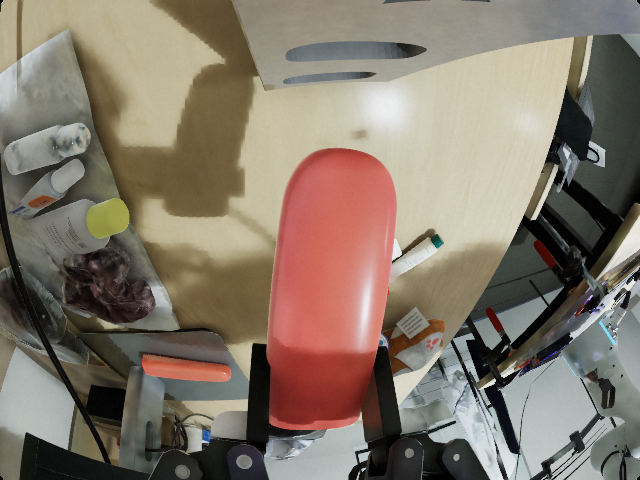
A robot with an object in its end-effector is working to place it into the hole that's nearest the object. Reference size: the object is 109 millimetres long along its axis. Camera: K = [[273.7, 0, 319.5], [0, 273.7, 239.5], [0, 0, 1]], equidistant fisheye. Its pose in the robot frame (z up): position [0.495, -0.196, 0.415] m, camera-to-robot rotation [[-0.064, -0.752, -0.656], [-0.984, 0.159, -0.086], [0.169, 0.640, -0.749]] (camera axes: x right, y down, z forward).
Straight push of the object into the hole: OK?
No. Tilt the object's tail end 11° to the right and 9° further from the camera, pivoting on its leading end. Shift the object 6 mm to the right. Then slide it straight in.

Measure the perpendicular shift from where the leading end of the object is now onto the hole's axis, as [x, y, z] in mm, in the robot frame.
[0.3, -6.1, 1.1]

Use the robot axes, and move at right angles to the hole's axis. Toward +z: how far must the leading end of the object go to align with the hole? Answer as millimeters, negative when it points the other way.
1

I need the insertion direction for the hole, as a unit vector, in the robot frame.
[0.96, 0.00, -0.29]

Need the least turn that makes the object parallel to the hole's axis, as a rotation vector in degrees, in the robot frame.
[4, -6, 12]

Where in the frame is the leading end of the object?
(346, 148)

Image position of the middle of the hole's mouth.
(357, 51)

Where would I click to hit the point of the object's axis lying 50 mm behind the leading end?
(328, 303)

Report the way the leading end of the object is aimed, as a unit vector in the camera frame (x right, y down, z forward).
[0.10, -0.96, -0.28]

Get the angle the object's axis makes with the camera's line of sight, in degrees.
87°

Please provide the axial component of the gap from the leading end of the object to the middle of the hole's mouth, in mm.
29 mm

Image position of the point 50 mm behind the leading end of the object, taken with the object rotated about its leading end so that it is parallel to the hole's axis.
(356, 292)

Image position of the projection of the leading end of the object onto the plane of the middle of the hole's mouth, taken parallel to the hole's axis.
(335, 53)

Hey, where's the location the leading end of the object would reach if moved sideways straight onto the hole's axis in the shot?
(367, 147)

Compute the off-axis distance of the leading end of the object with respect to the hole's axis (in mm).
6 mm
